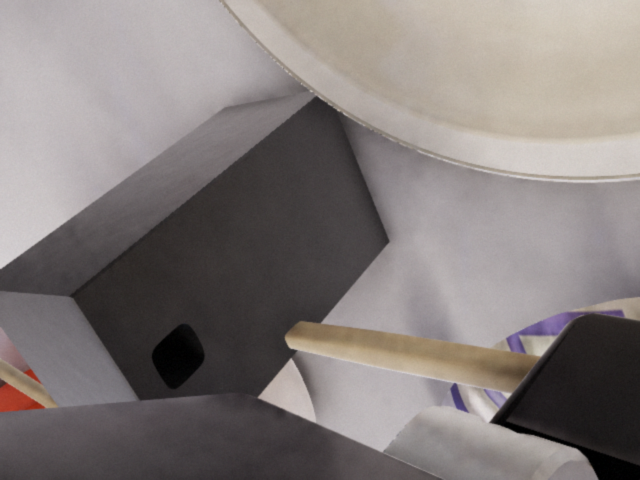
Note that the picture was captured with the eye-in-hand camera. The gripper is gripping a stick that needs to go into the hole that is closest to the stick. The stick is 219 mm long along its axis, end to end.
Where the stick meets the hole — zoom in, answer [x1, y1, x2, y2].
[40, 160, 360, 480]
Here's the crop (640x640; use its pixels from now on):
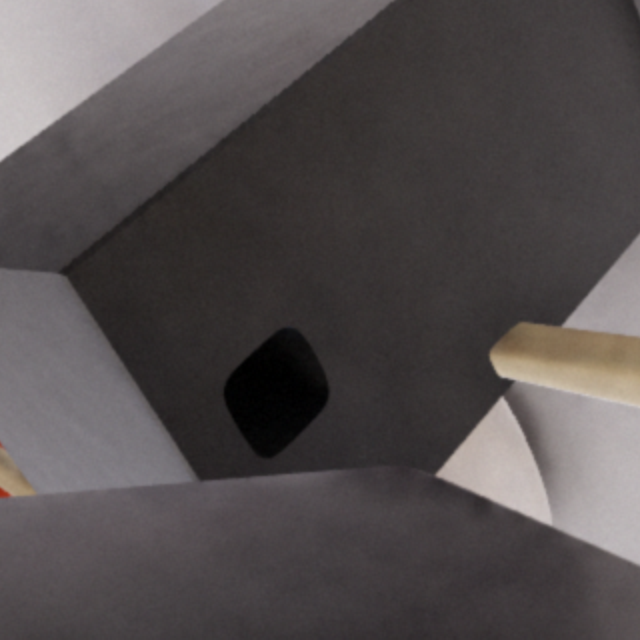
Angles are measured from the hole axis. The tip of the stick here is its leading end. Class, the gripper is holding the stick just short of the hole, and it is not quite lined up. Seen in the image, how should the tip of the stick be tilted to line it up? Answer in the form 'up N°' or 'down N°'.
down 3°
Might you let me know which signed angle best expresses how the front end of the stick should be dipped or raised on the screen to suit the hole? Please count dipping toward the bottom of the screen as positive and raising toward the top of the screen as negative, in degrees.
+3°
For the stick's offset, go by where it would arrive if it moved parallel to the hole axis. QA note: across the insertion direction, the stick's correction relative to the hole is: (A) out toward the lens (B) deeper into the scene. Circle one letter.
A
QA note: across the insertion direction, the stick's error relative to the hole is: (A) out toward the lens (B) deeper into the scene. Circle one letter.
B
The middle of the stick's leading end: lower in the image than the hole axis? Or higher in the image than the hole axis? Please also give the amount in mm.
higher, 7 mm
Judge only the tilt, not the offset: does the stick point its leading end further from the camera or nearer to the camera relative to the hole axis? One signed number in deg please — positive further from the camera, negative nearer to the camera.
+6
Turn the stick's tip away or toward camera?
toward
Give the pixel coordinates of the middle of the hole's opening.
[278, 392]
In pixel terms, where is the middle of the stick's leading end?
[509, 348]
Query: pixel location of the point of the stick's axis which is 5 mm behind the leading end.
[545, 355]
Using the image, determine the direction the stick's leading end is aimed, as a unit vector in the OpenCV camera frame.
[-0.68, -0.02, 0.73]
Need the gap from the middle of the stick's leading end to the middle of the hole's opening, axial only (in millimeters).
16 mm
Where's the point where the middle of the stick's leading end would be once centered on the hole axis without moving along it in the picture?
[398, 410]
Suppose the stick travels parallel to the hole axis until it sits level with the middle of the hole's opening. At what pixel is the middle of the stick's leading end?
[389, 336]
